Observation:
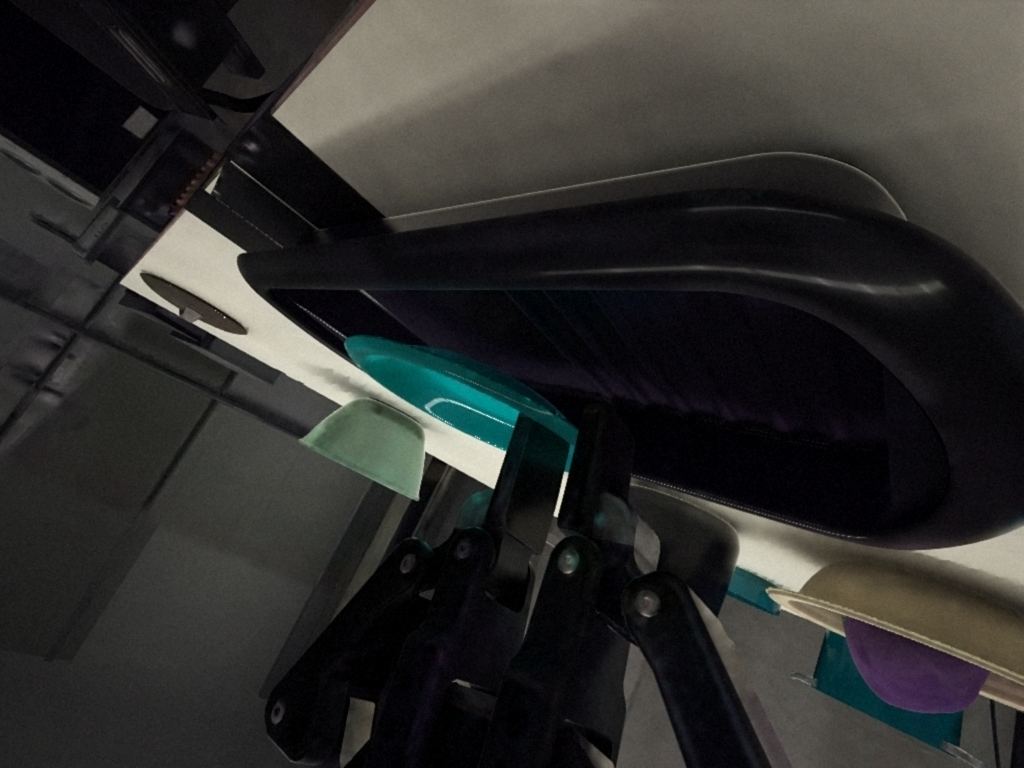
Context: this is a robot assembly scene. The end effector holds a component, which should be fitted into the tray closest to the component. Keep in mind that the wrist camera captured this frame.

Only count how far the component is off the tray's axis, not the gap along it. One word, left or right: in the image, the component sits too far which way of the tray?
left
